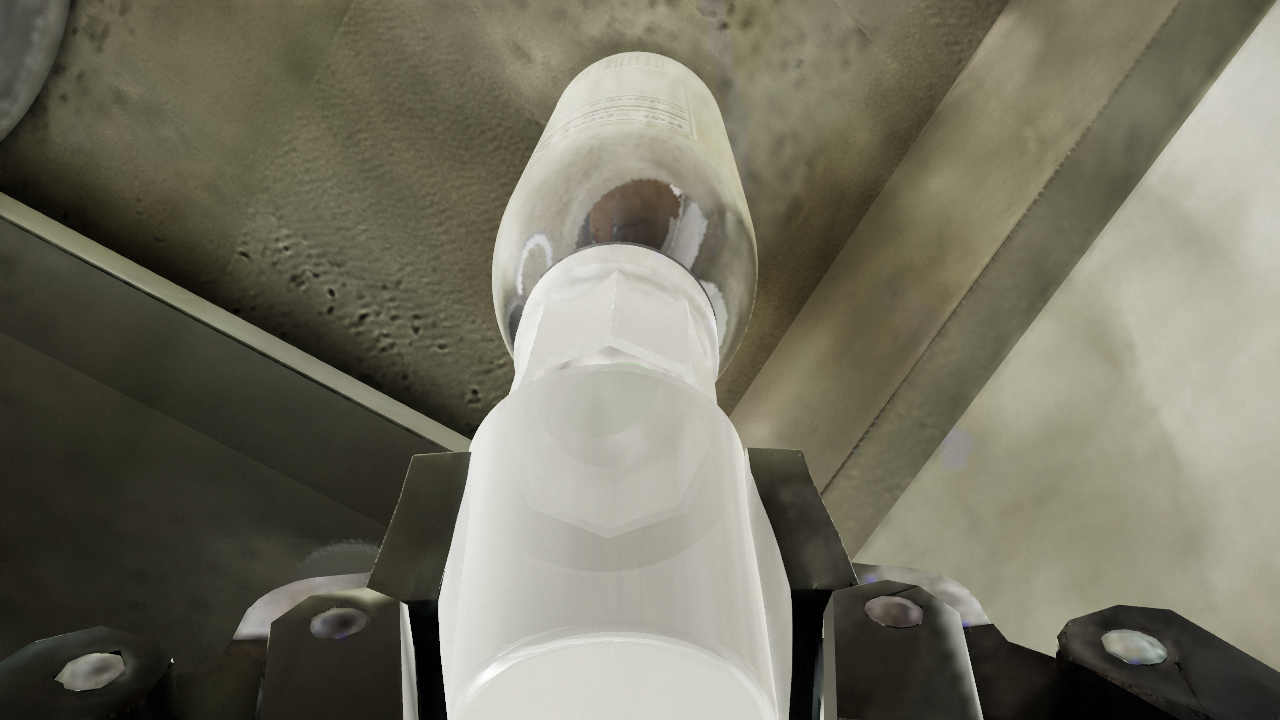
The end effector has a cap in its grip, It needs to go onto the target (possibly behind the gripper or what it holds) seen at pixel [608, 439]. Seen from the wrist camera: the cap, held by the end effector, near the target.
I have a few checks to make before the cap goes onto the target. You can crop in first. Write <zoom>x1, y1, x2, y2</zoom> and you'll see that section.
<zoom>330, 120, 930, 720</zoom>
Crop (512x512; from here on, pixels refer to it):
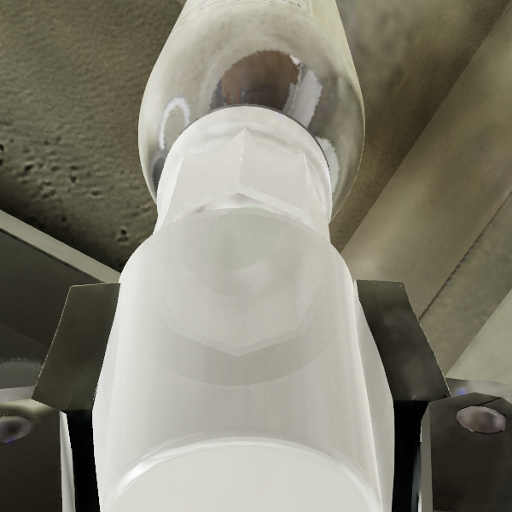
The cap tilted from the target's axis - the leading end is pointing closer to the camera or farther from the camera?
Closer
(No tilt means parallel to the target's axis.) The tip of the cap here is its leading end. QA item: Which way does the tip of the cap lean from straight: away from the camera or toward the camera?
The tip leans 13° toward the camera.
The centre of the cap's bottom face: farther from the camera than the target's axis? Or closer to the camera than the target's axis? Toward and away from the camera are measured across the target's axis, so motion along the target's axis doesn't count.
Farther
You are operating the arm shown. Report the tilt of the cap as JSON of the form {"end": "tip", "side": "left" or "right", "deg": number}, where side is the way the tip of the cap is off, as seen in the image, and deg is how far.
{"end": "tip", "side": "left", "deg": 4}
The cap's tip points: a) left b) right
a
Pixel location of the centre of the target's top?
(237, 272)
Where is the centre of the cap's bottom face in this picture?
(235, 305)
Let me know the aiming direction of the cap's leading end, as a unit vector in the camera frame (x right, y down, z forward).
[-0.04, -0.57, 0.82]
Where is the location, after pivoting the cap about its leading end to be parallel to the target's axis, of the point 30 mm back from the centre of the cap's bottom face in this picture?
(225, 420)
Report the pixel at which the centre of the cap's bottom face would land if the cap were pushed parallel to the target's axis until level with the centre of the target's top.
(237, 282)
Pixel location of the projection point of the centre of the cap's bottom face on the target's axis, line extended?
(235, 295)
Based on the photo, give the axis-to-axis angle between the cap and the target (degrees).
13°
